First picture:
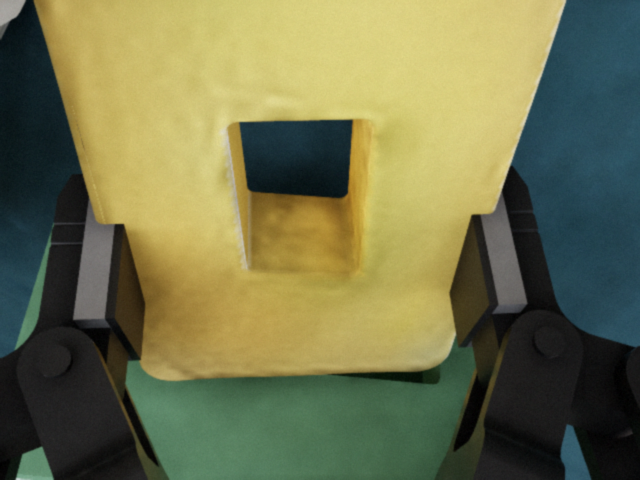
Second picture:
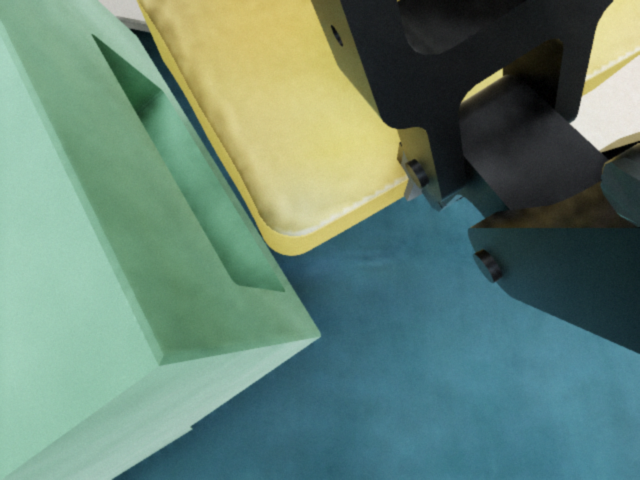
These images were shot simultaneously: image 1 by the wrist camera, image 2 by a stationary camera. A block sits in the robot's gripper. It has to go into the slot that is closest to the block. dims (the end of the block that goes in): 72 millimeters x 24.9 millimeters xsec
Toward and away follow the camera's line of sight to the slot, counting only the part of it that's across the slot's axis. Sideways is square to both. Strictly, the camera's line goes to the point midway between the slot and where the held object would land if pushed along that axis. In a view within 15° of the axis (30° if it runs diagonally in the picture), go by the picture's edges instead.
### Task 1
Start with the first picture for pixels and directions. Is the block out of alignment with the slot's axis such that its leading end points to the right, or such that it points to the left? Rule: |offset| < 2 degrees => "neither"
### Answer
Left
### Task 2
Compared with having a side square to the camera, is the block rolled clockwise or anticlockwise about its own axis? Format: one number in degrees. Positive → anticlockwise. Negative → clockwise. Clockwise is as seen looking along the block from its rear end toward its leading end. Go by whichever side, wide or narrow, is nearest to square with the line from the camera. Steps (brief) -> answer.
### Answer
Across its leading end, its midline runs from (165, 341) to (422, 331)
Square to the camera, that would run from (165, 334) to (423, 337)
So it's rolled about 3° anticlockwise
Answer: 3
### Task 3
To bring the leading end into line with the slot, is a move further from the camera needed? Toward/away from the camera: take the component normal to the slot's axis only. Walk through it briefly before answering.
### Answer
The first picture: leading end at (295, 336), slot at (297, 315)
The second picture: leading end at (204, 130), slot at (190, 165)
Let g be the gap along the axis, d the offset away from the first picture's camera, and s the offset to the right in the first picture
s ≈ -1.3 mm
In the first picture it looks -5.0 mm out along the axis: 0.32 g + 0.95 d + 0.01 s = -5.0
In the second picture it looks 7.8 mm out along the axis: 0.97 g + 0.24 d - 0.09 s = 7.8
Solving: g = 10.1 mm, d = -8.6 mm
Answer: Yes
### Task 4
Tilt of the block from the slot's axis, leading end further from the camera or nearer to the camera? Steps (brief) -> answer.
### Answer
If it were straight, the block would be seen about 17° from end-on
It's seen about 35° from end-on
Its rear end leans 35 - 17 = 18° further from the camera, so its leading end points nearer to the camera
Answer: Nearer
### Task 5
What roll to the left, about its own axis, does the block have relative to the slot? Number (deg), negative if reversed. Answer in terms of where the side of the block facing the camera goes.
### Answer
-10
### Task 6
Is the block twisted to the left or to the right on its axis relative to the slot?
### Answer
Right
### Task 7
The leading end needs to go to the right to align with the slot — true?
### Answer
Yes
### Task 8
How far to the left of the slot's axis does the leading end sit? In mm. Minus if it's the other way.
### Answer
1.3
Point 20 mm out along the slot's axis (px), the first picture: (294, 289)
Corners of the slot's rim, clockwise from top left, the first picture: (168, 252), (442, 276), (440, 385), (146, 357)
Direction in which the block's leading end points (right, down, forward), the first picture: [-0.04, 0.69, 0.73]
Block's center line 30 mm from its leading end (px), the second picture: (313, 78)
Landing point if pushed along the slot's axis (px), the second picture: (172, 156)
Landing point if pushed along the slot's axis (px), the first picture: (297, 347)
